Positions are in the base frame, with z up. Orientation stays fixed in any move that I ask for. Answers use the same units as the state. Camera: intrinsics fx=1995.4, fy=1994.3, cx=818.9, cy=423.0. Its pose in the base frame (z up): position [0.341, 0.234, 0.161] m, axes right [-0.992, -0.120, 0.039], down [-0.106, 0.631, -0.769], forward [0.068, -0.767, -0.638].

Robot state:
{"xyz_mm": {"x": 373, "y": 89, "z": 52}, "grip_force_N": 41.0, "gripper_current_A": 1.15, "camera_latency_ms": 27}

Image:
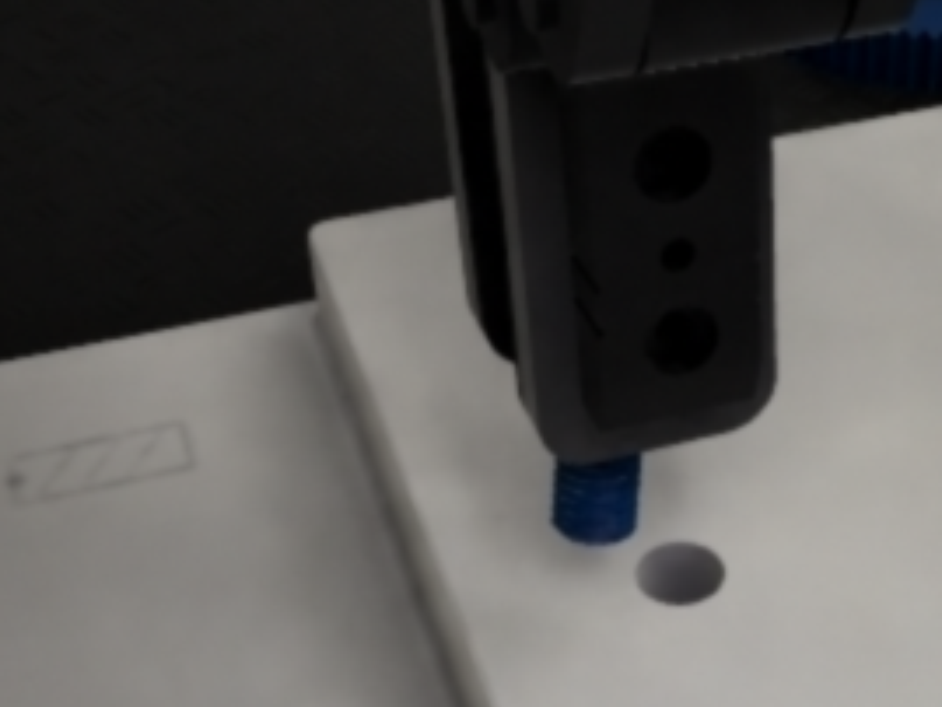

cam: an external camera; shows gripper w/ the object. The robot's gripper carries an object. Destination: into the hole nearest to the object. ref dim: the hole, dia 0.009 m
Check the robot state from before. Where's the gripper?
{"x": 373, "y": 89, "z": 52}

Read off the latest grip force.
41.0 N

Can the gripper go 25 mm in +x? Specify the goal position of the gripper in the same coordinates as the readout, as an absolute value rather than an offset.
{"x": 398, "y": 89, "z": 52}
